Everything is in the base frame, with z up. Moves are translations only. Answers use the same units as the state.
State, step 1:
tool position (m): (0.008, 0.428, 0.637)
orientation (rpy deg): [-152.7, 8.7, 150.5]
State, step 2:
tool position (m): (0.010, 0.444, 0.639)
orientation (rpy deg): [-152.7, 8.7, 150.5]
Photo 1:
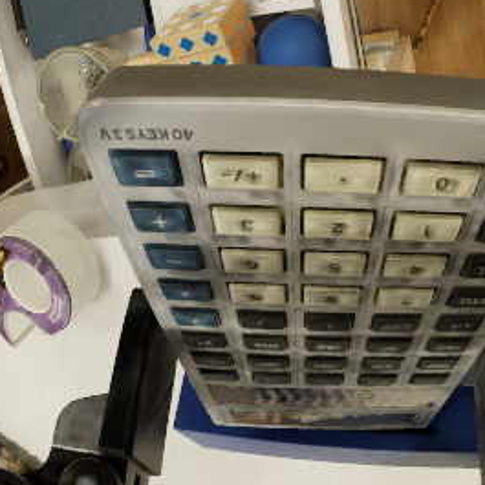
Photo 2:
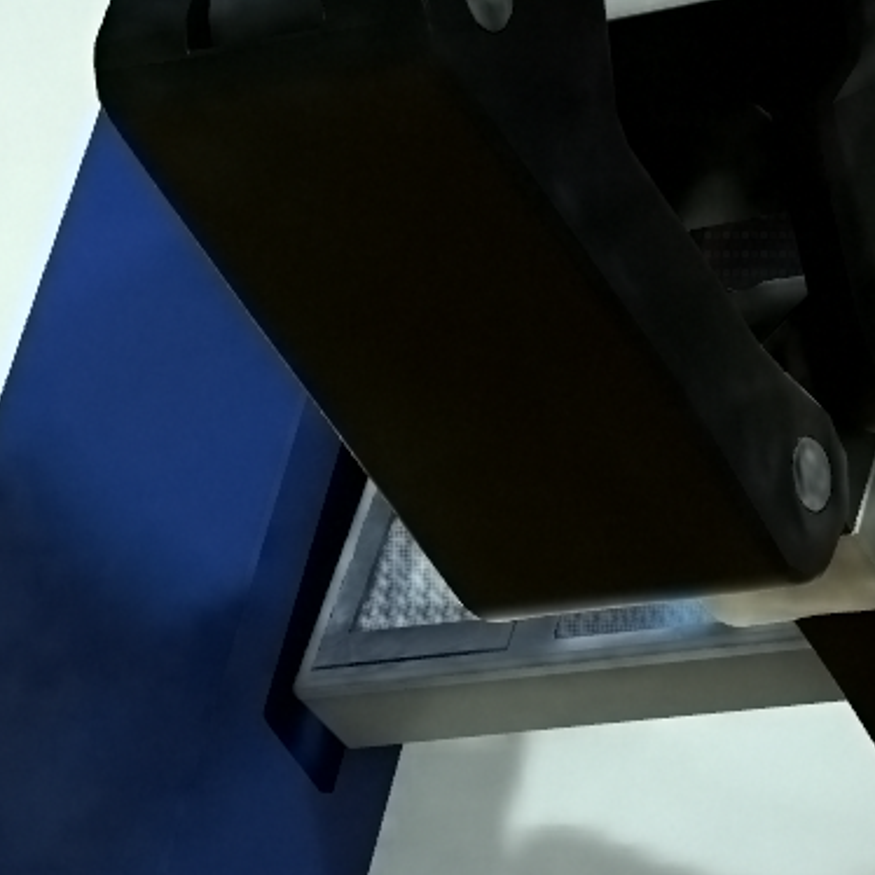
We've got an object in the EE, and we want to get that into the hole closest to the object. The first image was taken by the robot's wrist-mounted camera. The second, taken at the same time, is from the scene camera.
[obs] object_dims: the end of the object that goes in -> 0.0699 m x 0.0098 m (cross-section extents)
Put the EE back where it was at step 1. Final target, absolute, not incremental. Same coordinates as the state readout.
(0.008, 0.428, 0.637)
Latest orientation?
[-152.7, 8.7, 150.5]
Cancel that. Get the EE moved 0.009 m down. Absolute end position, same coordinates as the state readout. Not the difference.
(0.010, 0.444, 0.630)
